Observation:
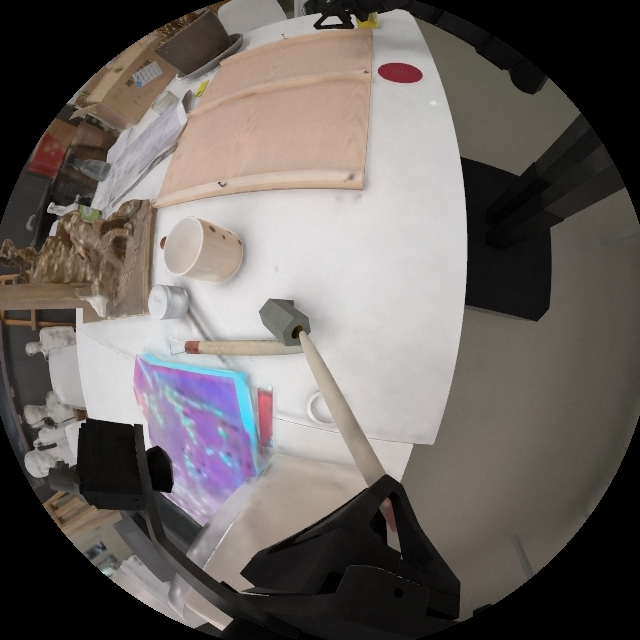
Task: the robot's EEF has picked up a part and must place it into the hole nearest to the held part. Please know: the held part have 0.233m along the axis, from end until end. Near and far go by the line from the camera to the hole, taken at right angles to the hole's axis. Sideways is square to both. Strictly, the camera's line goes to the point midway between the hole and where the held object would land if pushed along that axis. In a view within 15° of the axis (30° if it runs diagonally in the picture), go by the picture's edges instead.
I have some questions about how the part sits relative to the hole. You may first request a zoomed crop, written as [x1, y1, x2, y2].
[260, 280, 360, 380]
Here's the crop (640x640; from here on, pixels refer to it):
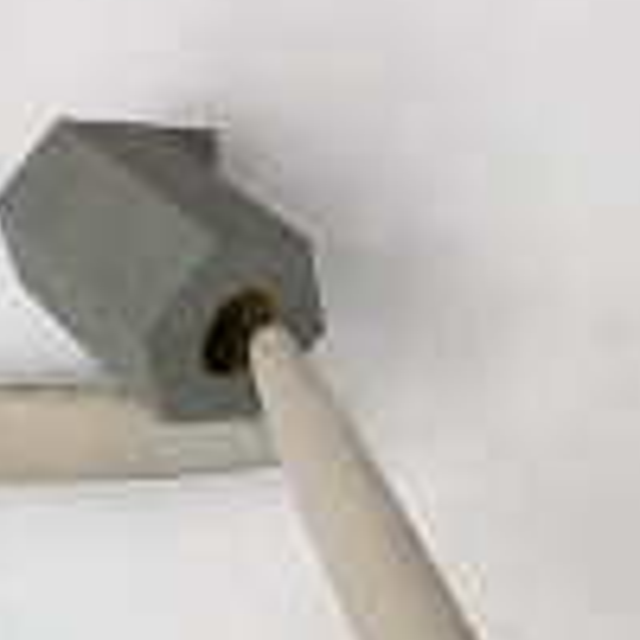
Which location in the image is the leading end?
(266, 339)
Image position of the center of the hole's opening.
(237, 334)
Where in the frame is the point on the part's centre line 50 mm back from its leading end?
(368, 546)
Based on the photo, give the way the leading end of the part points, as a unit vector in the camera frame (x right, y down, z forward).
[-0.34, -0.52, 0.78]
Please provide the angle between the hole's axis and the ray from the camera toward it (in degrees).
46 degrees
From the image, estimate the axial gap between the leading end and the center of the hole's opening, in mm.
7 mm
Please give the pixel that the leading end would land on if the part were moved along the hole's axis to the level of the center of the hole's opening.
(243, 320)
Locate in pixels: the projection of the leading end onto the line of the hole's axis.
(260, 352)
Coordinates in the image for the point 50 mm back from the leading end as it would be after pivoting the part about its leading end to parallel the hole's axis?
(469, 502)
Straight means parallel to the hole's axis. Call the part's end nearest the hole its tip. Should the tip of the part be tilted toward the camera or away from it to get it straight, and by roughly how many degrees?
Toward the camera, 10°
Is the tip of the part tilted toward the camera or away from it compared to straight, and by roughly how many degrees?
Away from the camera, 10°
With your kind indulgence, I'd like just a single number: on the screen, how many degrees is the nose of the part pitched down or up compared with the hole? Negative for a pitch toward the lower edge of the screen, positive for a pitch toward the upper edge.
+15°
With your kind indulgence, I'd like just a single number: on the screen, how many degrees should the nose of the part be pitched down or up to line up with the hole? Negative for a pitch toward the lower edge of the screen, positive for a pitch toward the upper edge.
-15°
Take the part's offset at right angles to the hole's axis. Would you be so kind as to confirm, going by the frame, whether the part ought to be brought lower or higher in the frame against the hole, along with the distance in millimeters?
Lower, 2 mm
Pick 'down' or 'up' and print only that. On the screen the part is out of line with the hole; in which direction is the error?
up
